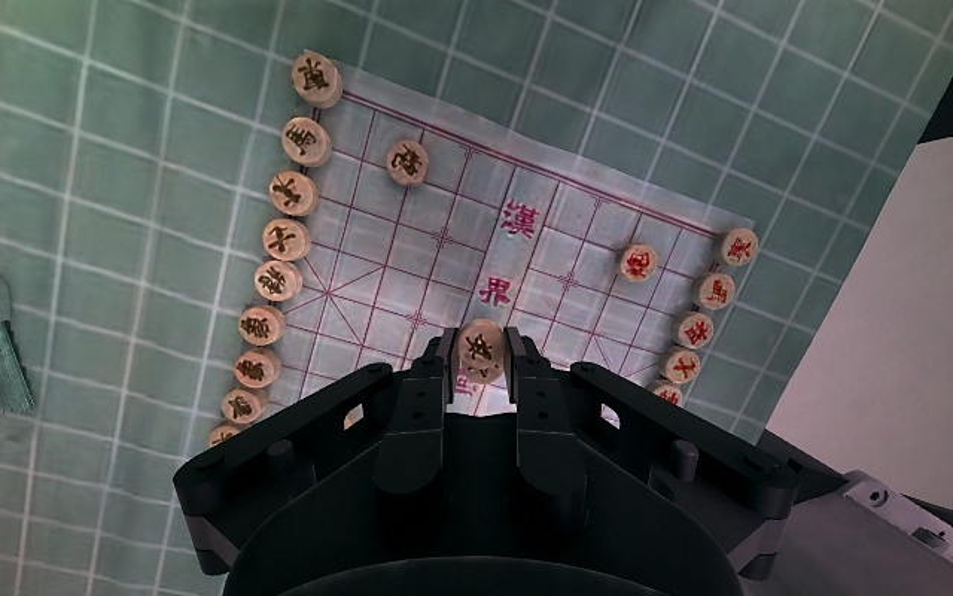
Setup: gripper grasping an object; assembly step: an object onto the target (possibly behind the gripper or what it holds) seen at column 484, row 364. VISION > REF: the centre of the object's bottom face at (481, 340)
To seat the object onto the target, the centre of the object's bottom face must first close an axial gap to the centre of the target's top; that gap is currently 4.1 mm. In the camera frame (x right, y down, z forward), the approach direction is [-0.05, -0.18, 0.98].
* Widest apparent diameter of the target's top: 44 px
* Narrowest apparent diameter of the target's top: 41 px
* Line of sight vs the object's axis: 22°
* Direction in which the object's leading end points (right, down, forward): [0.01, -0.24, 0.97]
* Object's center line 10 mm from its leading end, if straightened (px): (482, 346)
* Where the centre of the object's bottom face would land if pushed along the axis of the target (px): (480, 337)
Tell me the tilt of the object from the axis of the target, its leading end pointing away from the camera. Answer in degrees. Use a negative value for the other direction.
-3
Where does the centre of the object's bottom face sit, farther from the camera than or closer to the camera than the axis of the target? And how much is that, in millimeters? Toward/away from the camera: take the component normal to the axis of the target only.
15.8 mm closer
